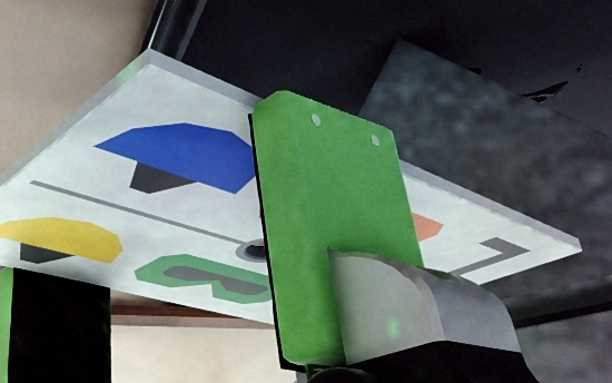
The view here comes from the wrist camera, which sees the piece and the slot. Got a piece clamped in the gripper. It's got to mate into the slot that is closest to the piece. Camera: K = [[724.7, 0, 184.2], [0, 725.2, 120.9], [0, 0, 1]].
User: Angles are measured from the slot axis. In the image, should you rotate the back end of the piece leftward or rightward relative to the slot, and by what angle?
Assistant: Rightward, 18°
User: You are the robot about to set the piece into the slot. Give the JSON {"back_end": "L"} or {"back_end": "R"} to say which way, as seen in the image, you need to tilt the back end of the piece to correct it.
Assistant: {"back_end": "R"}
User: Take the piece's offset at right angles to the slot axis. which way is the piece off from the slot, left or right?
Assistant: left
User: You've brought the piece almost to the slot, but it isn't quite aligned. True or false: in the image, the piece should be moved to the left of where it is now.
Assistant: False
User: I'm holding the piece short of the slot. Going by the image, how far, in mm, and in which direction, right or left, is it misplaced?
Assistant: 0.8 mm, left
